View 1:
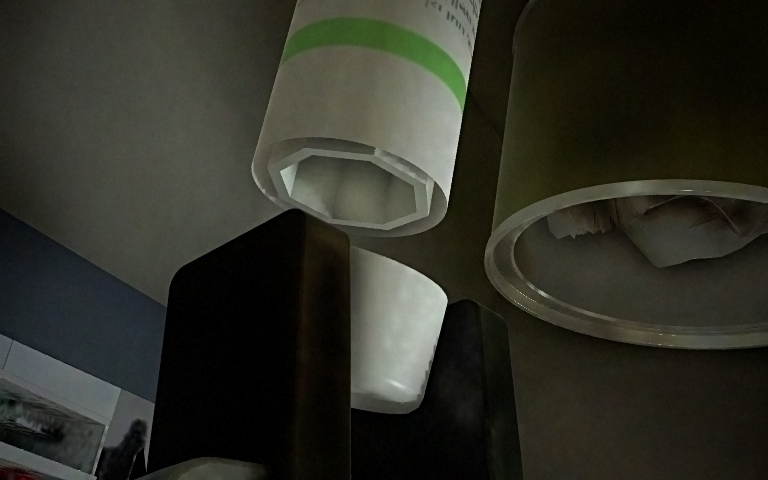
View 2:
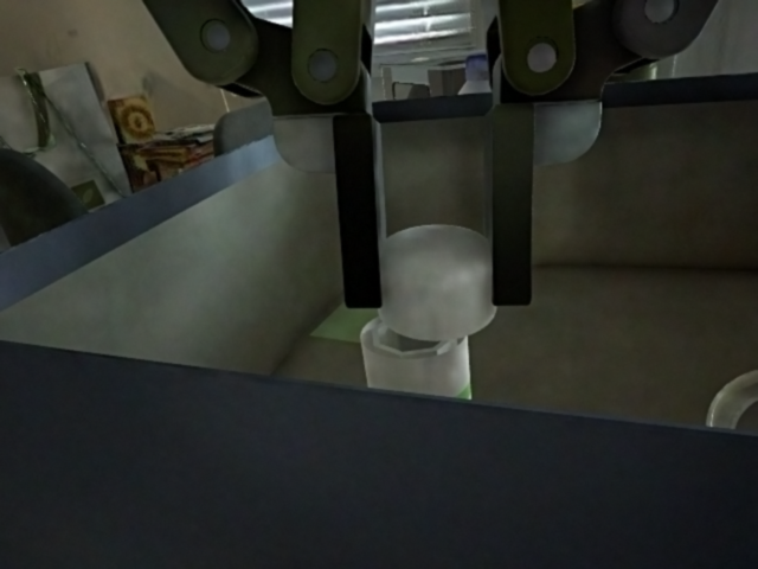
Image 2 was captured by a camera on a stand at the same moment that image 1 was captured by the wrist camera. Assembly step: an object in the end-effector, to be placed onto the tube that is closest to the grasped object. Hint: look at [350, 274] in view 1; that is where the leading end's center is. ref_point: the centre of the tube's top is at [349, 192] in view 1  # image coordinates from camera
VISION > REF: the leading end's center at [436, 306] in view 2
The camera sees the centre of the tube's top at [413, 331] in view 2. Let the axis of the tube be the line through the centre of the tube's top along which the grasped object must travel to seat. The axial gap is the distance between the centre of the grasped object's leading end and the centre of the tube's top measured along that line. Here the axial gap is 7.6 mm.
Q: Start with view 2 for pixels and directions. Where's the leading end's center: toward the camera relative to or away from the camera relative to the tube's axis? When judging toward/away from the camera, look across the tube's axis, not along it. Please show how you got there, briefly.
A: View 2: leading end at [436, 306], tube at [413, 331]
View 1: leading end at [350, 274], tube at [349, 192]
Let g be the gap along the axis, d the offset away from view 2's camera, and s the offset to the right in view 2
s ≈ 5.5 mm
In view 2 it looks 4.8 mm out along the axis: 0.87 g + 0.5 d - 0.01 s = 4.8
In view 1 it looks 9.6 mm out along the axis: 0.89 g - 0.35 d + 0.28 s = 9.6
Solving: g = 7.6 mm, d = -3.6 mm
=> toward
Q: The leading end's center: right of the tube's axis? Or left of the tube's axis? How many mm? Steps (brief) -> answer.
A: Leading end at [436, 306], tube at [413, 331]
Gap along the axis ≈ 7.6 mm
Pushed straight on, it lands at [438, 337]
Its miss has a component of 25.1 px right
Scale that way ≈ 4.56 px/mm
Offset = 25.1 / 4.56 = 5.5 mm
=> right, 5.5 mm
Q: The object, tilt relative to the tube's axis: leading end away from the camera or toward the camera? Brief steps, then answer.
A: Leading end at [436, 306]
10 mm back along its center line: [434, 265]
If it were straight, that would be at [433, 262]
The difference has a component of 2.7 px toward the camera
At about 1.94 px/mm, that's 2.7 / 1.94 = 1.4 mm
Its rear end leans asin(1.4 / 10) = 8° that way, so its leading end points away from the camera
=> away
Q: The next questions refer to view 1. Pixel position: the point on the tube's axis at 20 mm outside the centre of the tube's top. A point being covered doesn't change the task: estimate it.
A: [315, 356]
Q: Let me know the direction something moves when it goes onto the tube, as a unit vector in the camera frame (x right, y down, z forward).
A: [0.17, -0.90, 0.41]
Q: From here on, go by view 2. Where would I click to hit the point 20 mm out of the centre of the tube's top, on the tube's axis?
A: [405, 248]
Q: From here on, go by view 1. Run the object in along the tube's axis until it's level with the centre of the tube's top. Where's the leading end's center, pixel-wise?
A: [361, 217]
